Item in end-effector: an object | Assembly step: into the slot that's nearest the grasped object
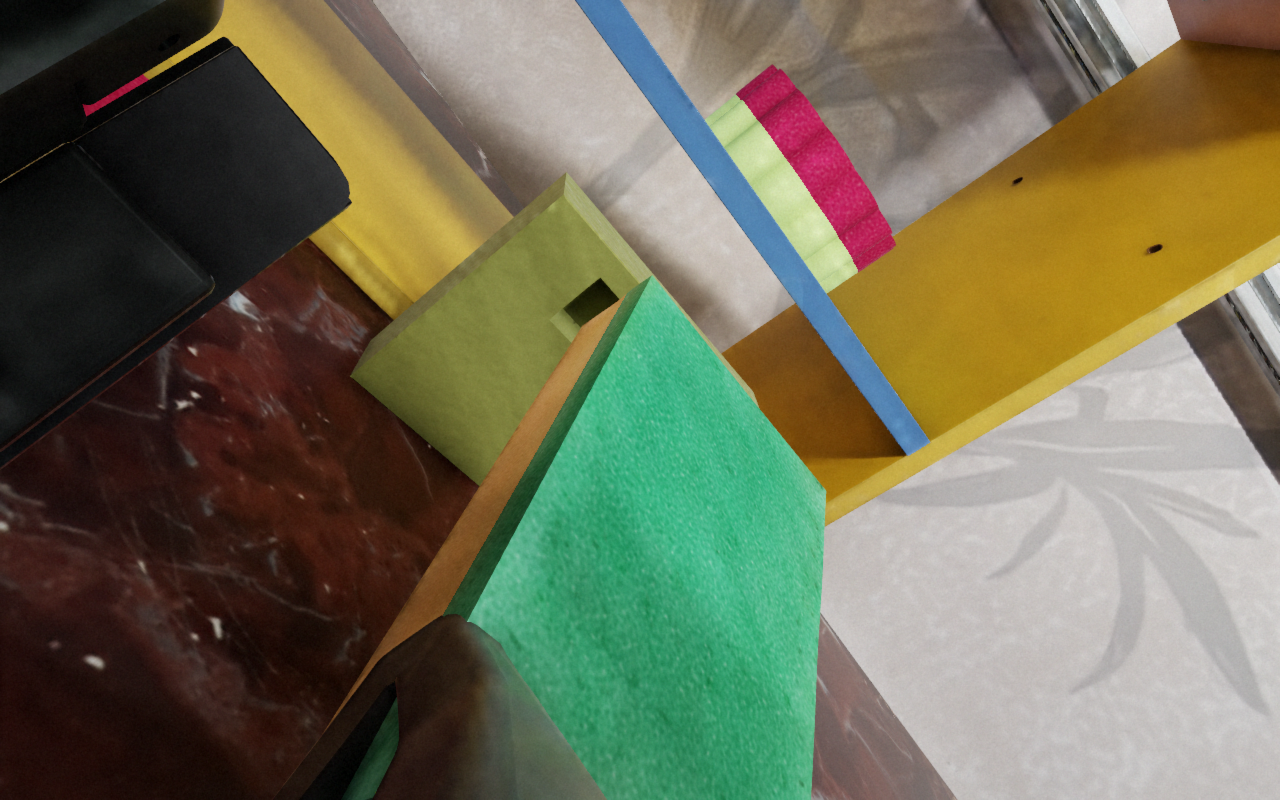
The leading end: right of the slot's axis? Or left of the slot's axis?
Right

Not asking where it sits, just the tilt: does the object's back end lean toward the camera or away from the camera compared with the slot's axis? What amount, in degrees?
Away, 1°

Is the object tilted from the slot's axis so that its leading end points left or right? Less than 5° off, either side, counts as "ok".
Right

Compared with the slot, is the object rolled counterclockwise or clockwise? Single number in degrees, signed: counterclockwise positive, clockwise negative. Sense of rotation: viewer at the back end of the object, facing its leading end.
1

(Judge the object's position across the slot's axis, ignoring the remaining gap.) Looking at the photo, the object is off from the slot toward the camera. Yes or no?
Yes

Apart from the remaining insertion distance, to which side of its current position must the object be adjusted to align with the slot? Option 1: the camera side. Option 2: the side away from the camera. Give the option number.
2

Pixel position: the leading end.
[708, 408]

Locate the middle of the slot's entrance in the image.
[640, 369]

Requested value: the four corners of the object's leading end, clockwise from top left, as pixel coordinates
[582, 322], [652, 274], [827, 490], [755, 520]

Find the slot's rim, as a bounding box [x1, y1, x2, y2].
[548, 277, 724, 450]

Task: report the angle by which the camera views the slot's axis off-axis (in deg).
28°

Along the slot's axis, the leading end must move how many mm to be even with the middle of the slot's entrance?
79.6 mm

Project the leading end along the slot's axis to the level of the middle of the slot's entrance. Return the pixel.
[676, 284]

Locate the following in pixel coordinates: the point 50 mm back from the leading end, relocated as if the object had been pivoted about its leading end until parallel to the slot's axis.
[745, 551]
